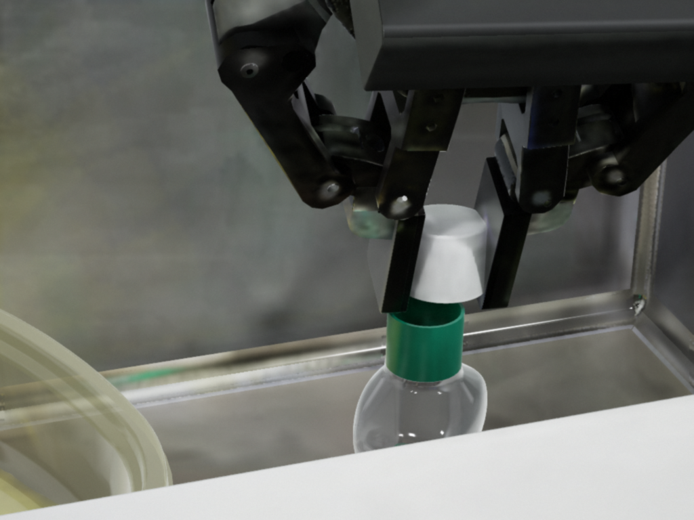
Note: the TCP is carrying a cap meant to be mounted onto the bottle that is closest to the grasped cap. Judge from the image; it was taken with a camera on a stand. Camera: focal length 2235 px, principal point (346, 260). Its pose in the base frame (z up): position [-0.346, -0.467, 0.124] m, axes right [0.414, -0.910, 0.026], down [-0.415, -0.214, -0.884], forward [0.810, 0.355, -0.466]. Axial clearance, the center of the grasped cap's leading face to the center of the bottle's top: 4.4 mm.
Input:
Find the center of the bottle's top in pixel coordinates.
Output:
(426, 308)
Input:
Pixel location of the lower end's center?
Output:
(442, 285)
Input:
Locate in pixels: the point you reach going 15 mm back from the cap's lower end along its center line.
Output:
(444, 232)
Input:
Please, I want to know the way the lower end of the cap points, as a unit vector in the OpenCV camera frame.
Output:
[-0.02, 0.92, 0.40]
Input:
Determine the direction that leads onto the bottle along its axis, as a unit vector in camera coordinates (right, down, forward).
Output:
[-0.03, 0.88, 0.47]
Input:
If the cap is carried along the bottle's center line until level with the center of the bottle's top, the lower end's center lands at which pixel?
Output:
(442, 300)
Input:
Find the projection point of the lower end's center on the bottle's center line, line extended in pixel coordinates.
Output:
(426, 294)
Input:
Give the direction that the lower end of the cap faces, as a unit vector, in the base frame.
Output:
[-0.07, -0.04, -1.00]
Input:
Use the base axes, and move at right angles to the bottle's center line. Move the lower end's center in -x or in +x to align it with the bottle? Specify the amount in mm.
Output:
-x, 6 mm
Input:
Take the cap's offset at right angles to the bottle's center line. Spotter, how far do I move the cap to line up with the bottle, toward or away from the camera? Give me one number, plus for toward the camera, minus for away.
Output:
+5 mm
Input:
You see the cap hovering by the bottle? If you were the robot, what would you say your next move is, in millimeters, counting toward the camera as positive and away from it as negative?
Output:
+5 mm
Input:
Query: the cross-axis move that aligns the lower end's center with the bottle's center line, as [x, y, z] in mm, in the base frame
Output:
[-6.2, 1.9, 0.0]
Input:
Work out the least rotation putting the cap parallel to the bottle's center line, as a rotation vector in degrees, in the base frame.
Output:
[2, -4, 0]
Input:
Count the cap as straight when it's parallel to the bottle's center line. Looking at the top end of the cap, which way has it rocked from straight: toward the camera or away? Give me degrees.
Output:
Away from the camera, 4°
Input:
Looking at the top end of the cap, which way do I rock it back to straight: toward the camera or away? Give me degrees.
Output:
Toward the camera, 4°
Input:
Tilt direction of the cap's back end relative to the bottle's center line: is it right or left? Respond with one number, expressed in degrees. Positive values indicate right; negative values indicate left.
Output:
-1
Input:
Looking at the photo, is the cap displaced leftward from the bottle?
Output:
No
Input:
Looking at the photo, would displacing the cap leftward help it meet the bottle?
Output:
Yes
